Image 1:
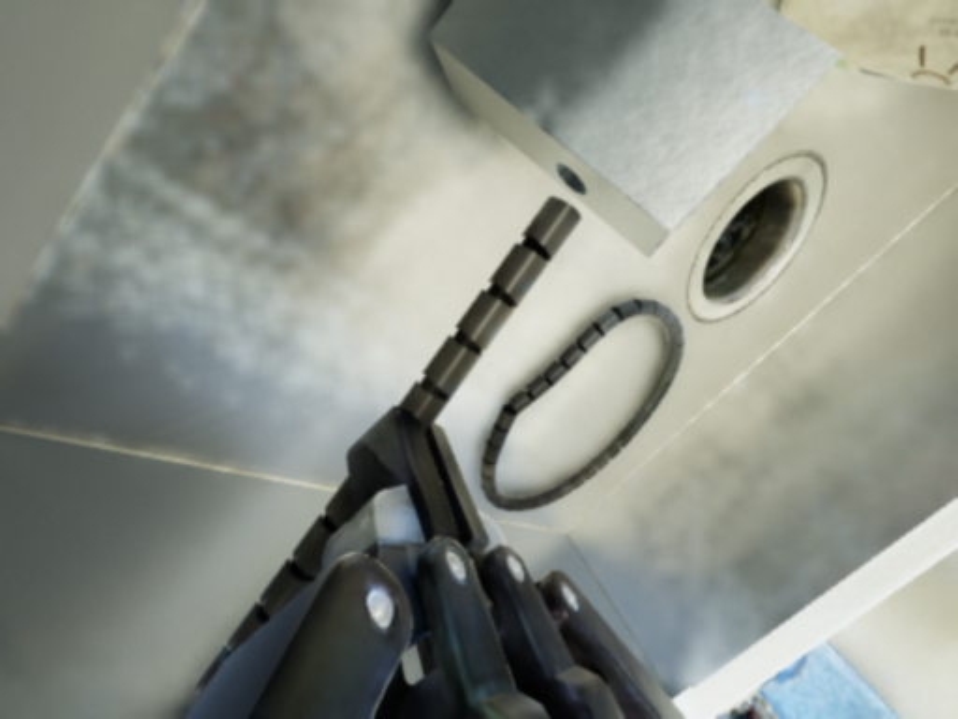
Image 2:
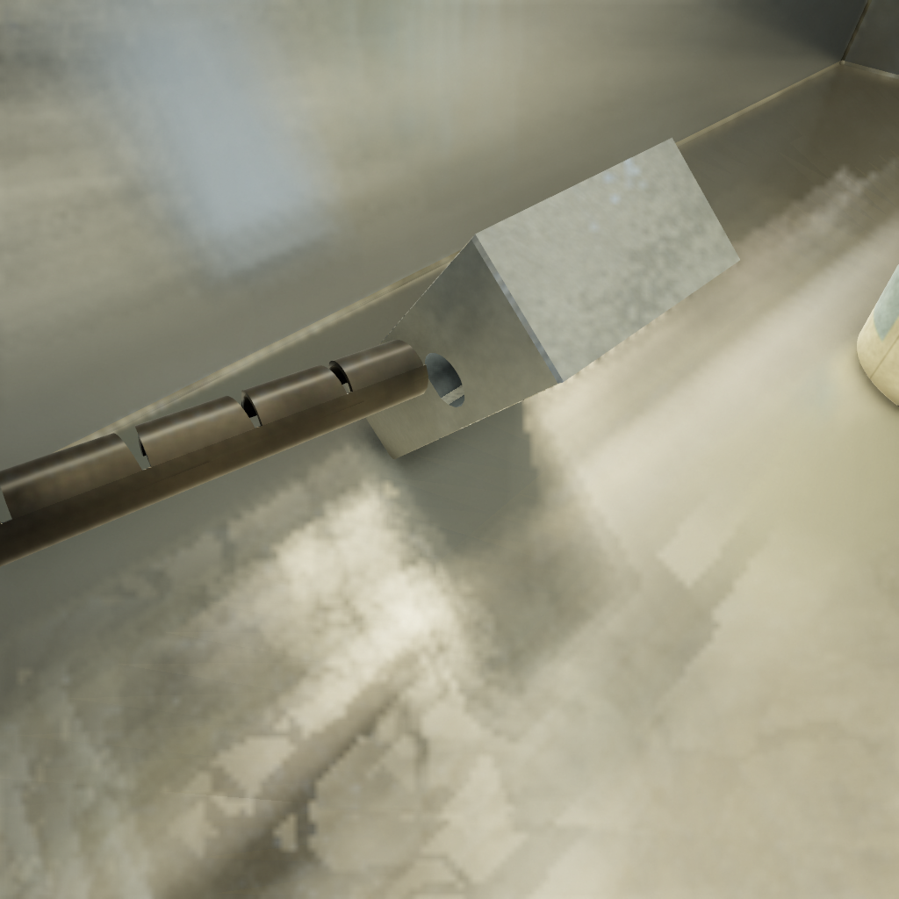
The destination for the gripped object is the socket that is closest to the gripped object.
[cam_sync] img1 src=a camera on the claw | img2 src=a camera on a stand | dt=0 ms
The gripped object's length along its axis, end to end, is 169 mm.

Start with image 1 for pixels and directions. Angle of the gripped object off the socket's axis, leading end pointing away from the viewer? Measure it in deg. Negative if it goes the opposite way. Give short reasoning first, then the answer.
If it were straight, the gripped object would be seen about 76° from end-on
It's seen about 66° from end-on
Its back end leans 76 - 66 = 10° toward the viewer, so its leading end points away from the viewer
Answer: 10
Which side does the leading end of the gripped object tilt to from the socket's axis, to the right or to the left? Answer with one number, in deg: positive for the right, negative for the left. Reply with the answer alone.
-6
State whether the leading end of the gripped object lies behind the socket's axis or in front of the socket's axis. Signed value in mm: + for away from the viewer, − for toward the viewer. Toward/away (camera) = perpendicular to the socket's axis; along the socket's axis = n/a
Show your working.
Image 1: leading end at (566,205), socket at (570,179)
Image 2: leading end at (410,367), socket at (444,380)
Let g be the gap along the axis, d the offset away from image 1's camera, and s the offset to the right in image 1
s ≈ 4.0 mm
In image 1 it looks 5.1 mm out along the axis: 0.96 g + 0.29 d - 0.01 s = 5.1
In image 2 it looks -5.2 mm across the axis (down is positive): 0.97 d + 0.26 s = -5.2
Solving: g = 7.3 mm, d = -6.4 mm
Answer: -6.4
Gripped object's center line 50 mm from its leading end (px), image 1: (459,353)
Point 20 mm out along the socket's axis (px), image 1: (522,234)
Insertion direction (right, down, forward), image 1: [0.67, -0.72, -0.18]
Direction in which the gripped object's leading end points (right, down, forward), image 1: [0.59, -0.81, -0.03]
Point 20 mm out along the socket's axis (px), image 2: (359,432)
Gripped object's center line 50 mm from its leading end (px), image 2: (110,477)
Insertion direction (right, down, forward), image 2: [0.75, -0.51, 0.41]
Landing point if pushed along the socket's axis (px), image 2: (441,348)
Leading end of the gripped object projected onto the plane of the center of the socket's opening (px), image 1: (586,183)
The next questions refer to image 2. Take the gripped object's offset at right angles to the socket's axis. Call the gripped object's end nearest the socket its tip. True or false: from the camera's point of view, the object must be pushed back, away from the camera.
True
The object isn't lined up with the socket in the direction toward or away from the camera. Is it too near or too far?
Too near
